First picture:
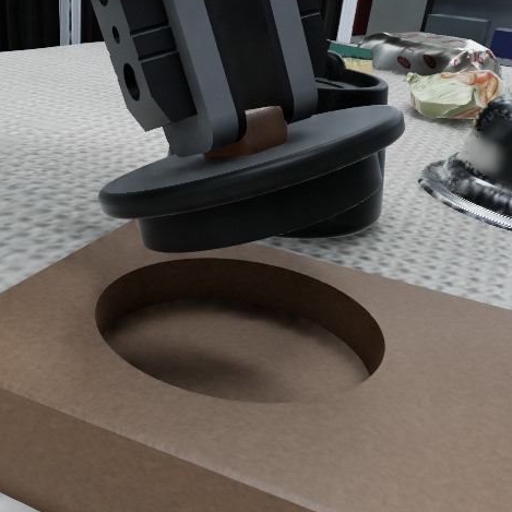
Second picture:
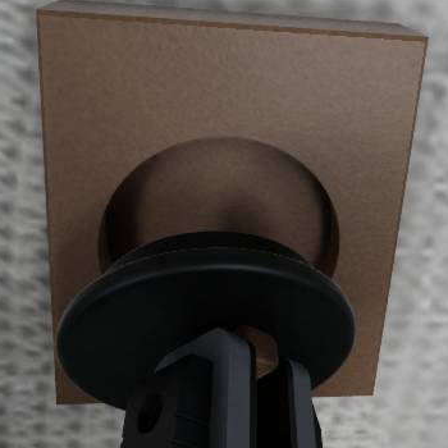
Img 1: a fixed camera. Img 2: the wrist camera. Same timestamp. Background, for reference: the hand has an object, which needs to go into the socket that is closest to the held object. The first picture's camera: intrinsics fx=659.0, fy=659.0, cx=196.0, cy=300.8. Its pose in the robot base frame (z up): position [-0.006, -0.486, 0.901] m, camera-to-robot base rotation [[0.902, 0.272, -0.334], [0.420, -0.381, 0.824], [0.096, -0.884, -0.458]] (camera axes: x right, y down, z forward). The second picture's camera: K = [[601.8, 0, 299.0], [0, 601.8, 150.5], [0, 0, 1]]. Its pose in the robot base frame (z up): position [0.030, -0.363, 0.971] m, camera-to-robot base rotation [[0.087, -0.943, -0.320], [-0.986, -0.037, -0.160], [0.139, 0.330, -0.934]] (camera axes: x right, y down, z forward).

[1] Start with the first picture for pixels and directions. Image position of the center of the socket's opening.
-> (239, 316)
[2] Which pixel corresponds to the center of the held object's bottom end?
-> (259, 209)
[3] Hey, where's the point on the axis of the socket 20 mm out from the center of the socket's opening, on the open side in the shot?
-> (252, 228)
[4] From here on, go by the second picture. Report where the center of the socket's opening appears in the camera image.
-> (222, 250)
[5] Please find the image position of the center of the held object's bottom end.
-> (211, 302)
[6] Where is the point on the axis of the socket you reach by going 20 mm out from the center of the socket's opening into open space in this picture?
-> (223, 293)
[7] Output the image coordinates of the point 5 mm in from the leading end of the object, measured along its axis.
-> (211, 322)
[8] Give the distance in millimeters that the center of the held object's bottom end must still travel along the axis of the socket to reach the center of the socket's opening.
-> 23.1 mm
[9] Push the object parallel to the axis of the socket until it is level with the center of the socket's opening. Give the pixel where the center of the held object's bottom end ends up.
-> (210, 250)
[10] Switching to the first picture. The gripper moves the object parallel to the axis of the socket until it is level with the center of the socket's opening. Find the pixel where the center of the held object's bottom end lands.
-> (244, 311)
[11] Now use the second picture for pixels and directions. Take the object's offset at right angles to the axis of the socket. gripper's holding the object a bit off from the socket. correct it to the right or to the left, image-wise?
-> to the right
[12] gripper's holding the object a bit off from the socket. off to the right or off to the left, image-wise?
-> to the left
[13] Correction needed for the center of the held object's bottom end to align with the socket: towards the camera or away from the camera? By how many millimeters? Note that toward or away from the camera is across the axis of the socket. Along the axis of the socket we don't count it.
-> 0.1 mm away
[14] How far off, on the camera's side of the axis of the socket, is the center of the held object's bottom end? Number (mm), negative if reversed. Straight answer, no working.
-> 0.1
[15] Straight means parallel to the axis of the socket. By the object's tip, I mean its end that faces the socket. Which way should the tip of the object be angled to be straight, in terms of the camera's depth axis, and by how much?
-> Away from the camera, 23°
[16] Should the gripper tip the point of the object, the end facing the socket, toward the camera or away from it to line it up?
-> Away from it
